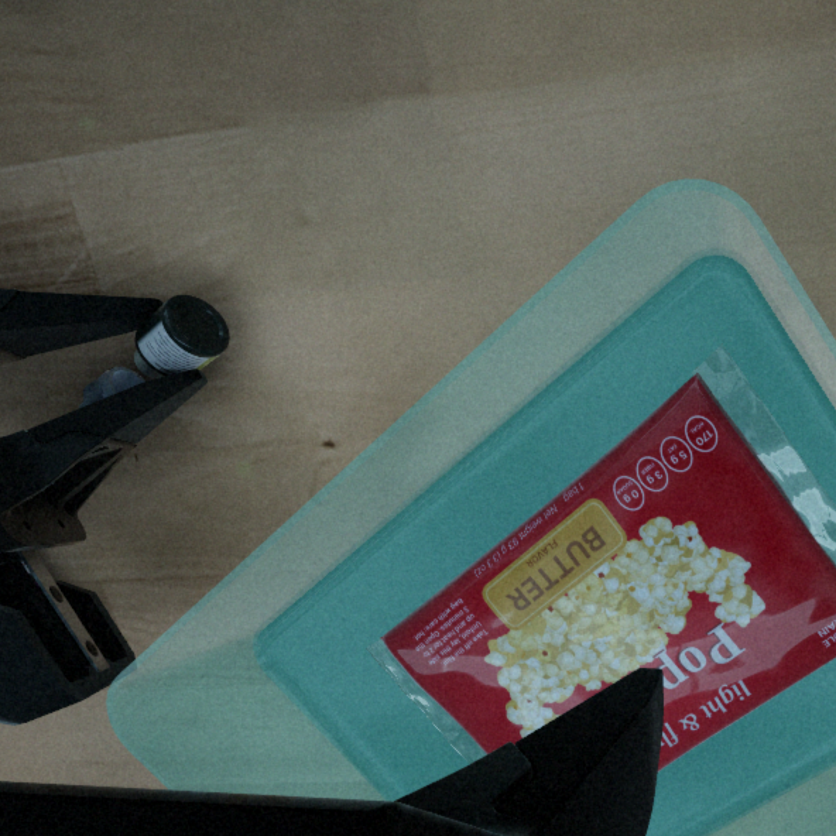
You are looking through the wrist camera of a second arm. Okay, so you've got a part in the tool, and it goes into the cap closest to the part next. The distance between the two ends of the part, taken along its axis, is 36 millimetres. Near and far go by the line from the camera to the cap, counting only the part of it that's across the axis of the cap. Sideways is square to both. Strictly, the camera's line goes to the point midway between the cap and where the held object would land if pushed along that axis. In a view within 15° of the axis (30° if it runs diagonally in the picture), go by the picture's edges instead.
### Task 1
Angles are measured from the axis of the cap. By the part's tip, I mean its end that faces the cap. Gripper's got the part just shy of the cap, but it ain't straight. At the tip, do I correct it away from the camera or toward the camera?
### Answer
Toward
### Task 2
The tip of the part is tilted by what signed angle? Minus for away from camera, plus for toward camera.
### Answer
-22°
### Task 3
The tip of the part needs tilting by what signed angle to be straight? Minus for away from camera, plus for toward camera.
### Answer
+22°
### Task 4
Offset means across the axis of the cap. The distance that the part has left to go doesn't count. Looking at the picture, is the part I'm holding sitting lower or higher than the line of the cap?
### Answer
higher
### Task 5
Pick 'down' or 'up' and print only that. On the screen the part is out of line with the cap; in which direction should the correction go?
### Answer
down
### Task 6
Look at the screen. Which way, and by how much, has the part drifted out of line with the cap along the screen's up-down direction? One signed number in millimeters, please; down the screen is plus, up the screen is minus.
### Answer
-5 mm
